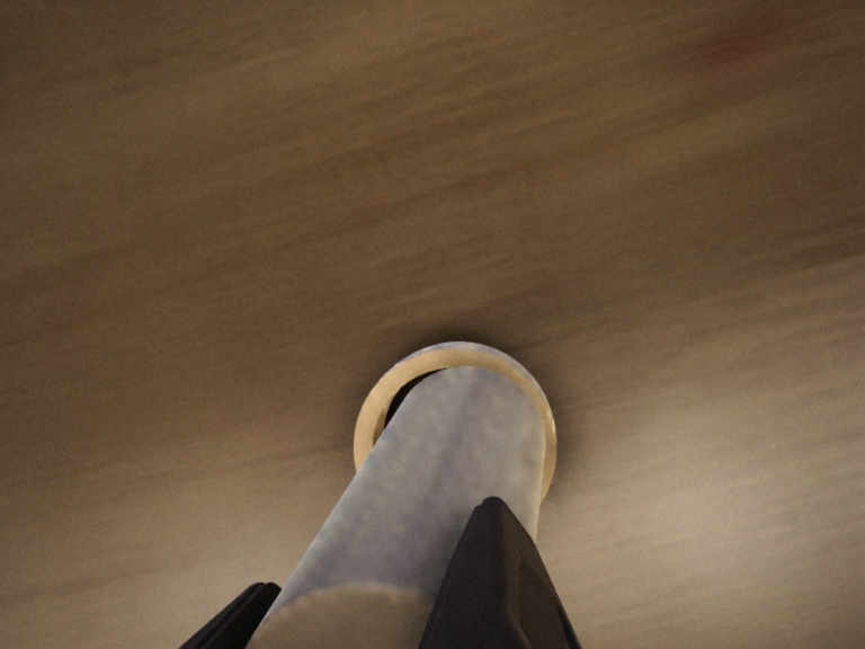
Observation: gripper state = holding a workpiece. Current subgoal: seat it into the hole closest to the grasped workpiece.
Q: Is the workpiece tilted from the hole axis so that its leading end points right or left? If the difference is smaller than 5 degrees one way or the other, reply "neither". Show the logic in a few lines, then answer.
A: Leading end at [469, 439]
50 mm back along its center line: [432, 552]
If it were straight, that would be at [448, 506]
The difference has a component of 16.5 px left
At about 7.06 px/mm, that's 16.5 / 7.06 = 2.3 mm
Its tail end leans asin(2.3 / 50) = 3° that way, so its leading end points right
So: neither
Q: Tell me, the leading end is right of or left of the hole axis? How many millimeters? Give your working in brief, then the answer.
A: Leading end at [469, 439], hole at [453, 449]
Gap along the axis ≈ 5.2 mm
Pushed straight in, it lands at [470, 434]
Its miss has a component of 16.8 px right
Scale that way ≈ 5.04 px/mm
Offset = 16.8 / 5.04 = 3.3 mm
So: right, 3.3 mm
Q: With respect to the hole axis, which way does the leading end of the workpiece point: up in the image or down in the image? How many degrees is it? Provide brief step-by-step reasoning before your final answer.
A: Leading end at [469, 439]
50 mm back along its center line: [432, 552]
If it were straight, that would be at [448, 506]
The difference has a component of 47.3 px down in the image
At about 6.97 px/mm, that's 47.3 / 6.97 = 6.8 mm
Its tail end leans asin(6.8 / 50) = 8° that way, so its leading end points up in the image
So: up, 8 degrees
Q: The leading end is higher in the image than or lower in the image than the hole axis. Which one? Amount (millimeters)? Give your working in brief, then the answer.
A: Leading end at [469, 439], hole at [453, 449]
Gap along the axis ≈ 5.2 mm
Pushed straight in, it lands at [470, 434]
Its miss has a component of 16.0 px up in the image
Scale that way ≈ 5.0 px/mm
Offset = 16.0 / 5.0 = 3.2 mm
So: higher, 3.2 mm
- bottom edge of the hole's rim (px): [453, 531]
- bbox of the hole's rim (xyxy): [373, 368, 536, 529]
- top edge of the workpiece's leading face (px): [468, 365]
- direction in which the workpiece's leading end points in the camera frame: [0.14, -0.20, 0.97]
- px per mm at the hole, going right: 5.0
